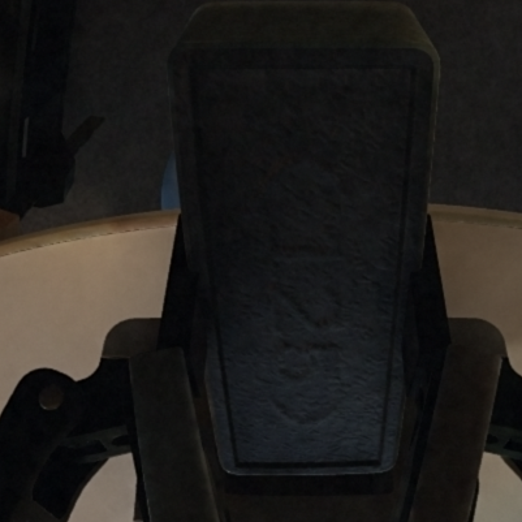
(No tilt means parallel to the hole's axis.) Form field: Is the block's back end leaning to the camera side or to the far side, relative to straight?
The back end leans 15° to the far side.
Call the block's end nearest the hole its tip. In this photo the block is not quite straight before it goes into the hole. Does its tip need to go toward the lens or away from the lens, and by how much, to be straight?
Away from the lens, 15°
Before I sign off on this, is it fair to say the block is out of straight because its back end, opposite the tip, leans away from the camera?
Yes
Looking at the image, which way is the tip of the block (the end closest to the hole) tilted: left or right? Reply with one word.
right
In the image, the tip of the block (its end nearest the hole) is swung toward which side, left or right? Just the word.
right
